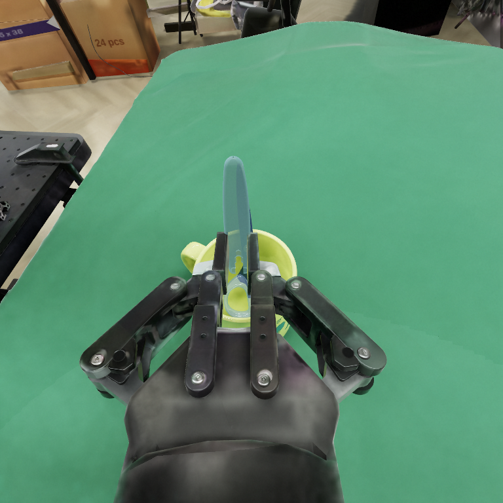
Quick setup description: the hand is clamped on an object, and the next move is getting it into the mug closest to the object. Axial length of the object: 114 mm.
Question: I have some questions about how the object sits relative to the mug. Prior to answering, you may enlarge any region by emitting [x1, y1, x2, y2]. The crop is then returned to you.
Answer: [110, 160, 330, 380]
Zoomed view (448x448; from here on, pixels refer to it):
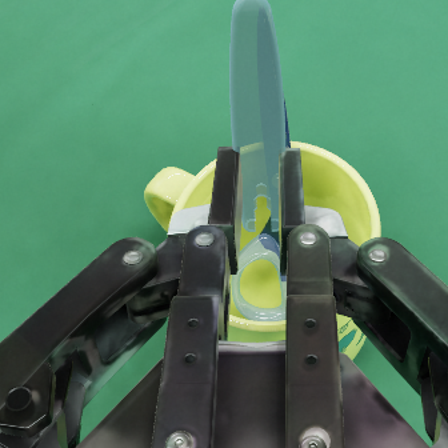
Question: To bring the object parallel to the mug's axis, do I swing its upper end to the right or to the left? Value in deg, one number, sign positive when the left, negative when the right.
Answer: 5.6
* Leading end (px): (263, 225)
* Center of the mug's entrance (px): (272, 225)
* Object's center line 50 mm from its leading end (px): (259, 152)
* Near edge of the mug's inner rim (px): (296, 318)
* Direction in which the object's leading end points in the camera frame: [-0.01, 0.53, 0.85]
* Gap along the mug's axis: 1.7 mm
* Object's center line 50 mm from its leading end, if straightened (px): (244, 152)
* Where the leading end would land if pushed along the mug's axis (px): (263, 227)
